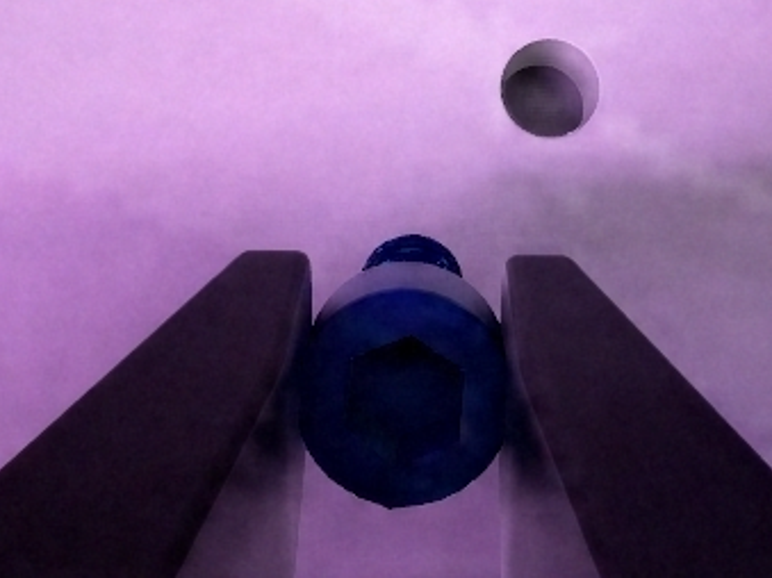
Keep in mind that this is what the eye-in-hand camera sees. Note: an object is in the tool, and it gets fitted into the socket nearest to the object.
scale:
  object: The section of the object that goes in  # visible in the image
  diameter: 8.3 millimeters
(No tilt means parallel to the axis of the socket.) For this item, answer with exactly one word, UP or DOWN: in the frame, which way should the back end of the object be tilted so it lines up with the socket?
UP

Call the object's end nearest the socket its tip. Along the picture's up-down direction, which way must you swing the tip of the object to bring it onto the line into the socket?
Downward

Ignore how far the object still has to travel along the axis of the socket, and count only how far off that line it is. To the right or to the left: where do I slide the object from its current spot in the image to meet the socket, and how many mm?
To the right, 12.2 mm

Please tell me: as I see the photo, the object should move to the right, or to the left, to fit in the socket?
To the right

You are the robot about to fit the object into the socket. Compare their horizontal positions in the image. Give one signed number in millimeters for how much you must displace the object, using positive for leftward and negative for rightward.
-12.2 mm

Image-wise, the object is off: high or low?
Low

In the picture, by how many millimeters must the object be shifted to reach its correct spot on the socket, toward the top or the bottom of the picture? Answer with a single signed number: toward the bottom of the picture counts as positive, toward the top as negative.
-17.8 mm

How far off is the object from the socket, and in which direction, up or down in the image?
17.8 mm down
